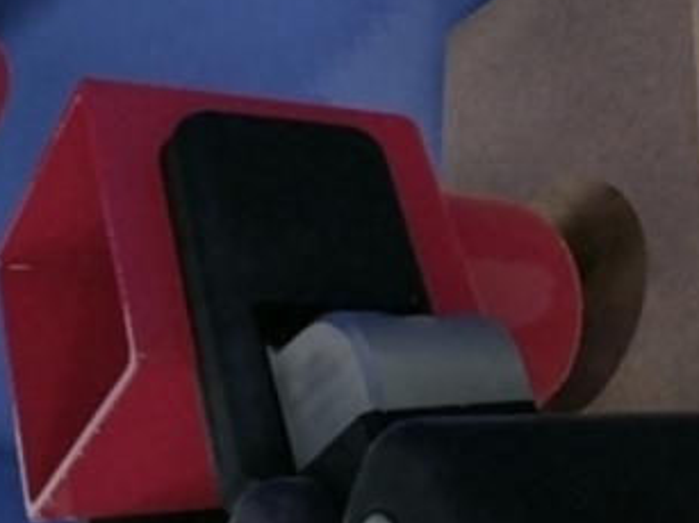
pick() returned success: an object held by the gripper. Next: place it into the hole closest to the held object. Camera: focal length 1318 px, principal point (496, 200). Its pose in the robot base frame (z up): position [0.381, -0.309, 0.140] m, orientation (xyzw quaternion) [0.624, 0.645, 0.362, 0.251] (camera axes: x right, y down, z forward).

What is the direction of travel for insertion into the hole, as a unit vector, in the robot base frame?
[0.55, 0.84, 0.00]

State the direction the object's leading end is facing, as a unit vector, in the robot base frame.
[0.43, 0.88, -0.21]

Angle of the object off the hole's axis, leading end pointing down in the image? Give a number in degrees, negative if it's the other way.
-14

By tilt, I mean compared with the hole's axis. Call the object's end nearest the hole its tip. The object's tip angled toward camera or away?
away

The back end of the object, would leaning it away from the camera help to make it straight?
Yes

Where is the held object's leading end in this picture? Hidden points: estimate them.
(527, 310)

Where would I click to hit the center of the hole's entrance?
(554, 301)

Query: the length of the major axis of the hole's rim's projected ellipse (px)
259

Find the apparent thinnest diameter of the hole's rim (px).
158

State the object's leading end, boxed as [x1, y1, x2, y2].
[470, 214, 591, 409]

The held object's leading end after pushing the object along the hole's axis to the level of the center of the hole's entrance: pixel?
(552, 319)
